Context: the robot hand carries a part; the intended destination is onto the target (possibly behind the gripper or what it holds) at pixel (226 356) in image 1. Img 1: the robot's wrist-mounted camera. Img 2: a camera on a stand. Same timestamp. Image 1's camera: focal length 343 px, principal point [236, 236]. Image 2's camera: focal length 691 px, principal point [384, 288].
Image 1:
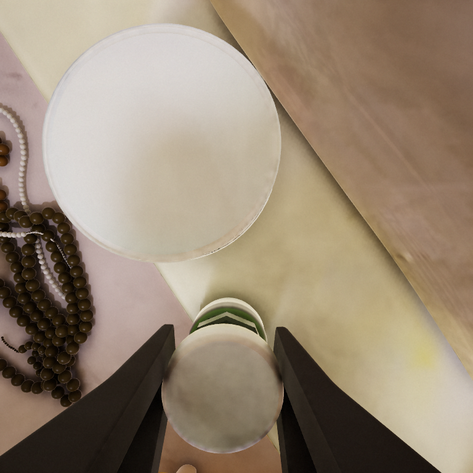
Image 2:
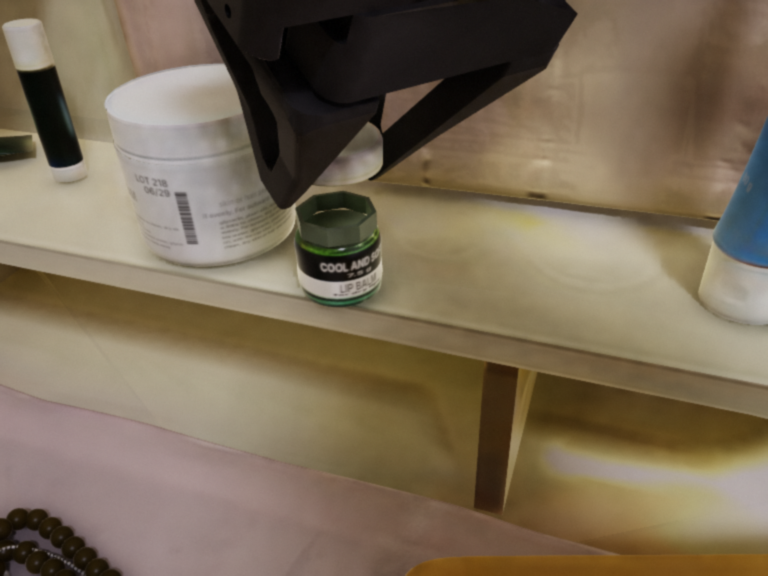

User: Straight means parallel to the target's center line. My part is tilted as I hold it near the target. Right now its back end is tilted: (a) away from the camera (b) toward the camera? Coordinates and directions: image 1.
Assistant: a
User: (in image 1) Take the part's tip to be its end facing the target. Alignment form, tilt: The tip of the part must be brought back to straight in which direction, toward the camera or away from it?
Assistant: The tip must be brought back 4° away from the camera.
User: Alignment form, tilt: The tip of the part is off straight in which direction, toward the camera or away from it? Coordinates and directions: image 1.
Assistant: The tip is off straight by 4° toward the camera.
